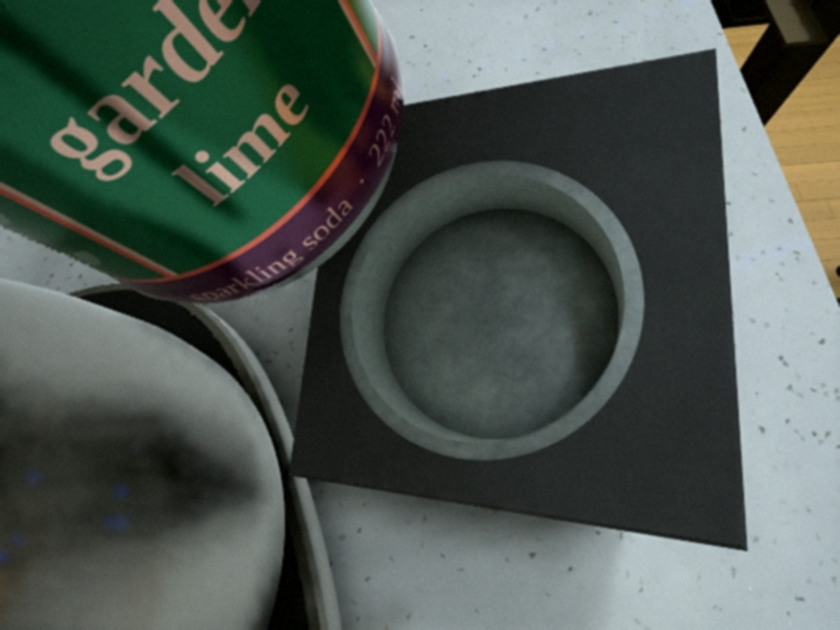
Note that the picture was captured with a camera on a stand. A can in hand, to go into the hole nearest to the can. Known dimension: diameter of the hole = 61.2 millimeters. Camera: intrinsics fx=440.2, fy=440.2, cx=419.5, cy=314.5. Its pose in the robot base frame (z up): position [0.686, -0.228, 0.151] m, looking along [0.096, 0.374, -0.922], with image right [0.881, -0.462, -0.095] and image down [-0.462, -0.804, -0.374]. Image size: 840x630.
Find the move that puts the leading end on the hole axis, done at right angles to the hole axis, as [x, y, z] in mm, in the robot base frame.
[15.1, -30.1, 4.6]
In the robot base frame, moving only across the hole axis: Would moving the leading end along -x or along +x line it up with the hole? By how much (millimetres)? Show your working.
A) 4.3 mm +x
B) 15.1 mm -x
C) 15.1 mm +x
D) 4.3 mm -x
Move right ≈ 28.6 mm, along [0.83, -0.49, 0.25]
Move toward the bottom of the picture ≈ 18.4 mm, along [-0.47, -0.87, -0.14]
x: 28.6 × 0.83 + 18.4 × -0.47 = 15.1 mm
Answer: C
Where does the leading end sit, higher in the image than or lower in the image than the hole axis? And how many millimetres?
18.4 mm higher
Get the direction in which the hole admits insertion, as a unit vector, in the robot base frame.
[0.29, 0.00, -0.96]
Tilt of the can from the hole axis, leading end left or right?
left
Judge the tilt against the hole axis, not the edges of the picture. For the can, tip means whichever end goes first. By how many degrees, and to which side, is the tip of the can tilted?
2° to the left
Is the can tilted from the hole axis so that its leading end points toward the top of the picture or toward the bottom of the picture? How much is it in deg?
5° down
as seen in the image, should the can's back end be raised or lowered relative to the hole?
it should be lowered.
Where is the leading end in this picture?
(266, 164)
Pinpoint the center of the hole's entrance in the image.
(473, 299)
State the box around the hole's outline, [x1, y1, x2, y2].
[352, 175, 624, 442]
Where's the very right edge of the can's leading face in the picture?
(402, 136)
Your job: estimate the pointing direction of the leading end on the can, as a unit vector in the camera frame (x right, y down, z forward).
[0.31, 0.30, 0.90]
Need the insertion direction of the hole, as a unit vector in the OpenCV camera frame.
[0.35, 0.22, 0.91]
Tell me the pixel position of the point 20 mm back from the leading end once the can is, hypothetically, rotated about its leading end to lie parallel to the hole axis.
(169, 87)
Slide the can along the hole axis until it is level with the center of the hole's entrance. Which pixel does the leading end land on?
(361, 241)
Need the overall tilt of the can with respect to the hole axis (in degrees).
5
